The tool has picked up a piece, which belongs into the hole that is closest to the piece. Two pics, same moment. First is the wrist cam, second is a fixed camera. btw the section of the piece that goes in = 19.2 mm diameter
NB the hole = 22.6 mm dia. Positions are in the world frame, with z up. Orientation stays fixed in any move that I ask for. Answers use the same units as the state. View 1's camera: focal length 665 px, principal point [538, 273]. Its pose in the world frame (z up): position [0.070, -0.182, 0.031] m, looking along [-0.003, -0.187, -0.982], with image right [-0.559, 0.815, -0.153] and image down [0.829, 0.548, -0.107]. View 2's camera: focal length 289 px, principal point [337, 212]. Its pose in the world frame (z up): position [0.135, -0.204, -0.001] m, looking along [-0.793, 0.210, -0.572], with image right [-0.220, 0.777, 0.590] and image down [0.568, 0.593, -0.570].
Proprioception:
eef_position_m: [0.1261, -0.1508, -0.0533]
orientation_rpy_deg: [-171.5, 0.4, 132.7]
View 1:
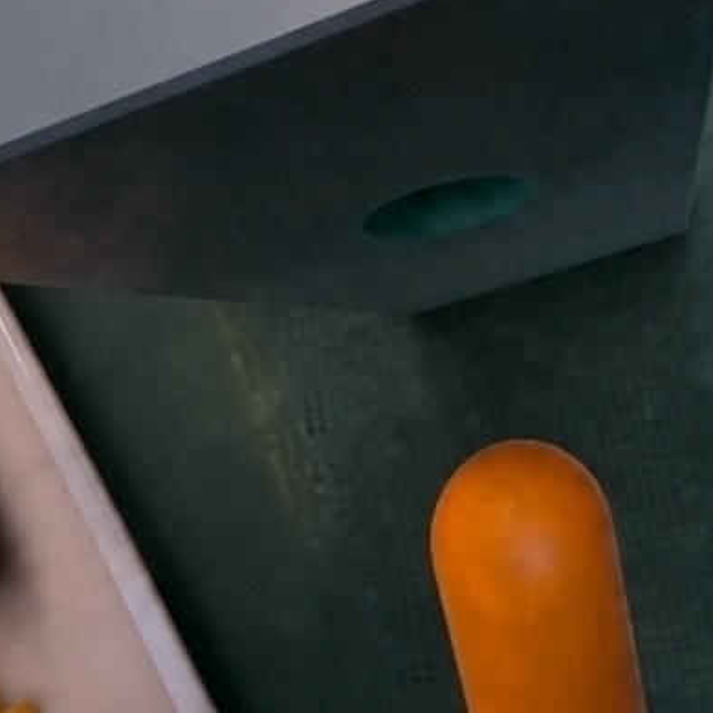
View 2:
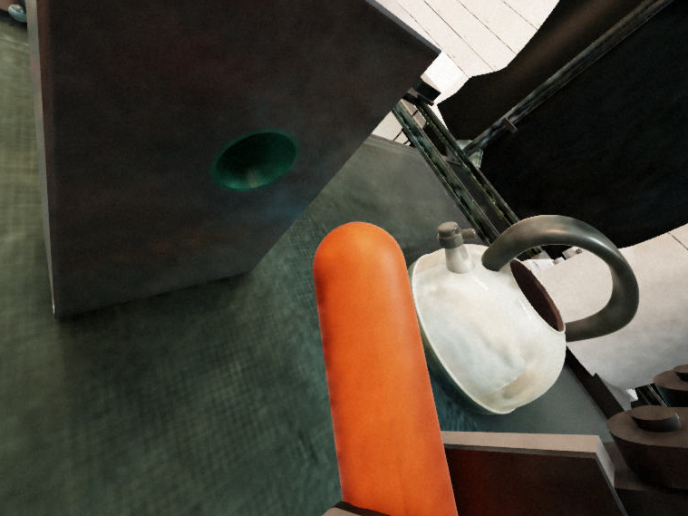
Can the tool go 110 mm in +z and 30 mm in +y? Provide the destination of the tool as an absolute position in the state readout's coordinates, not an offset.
[0.1261, -0.1208, 0.0567]

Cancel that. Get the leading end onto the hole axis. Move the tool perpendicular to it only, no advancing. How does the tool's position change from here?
[0.0022, -0.0018, -0.0153]
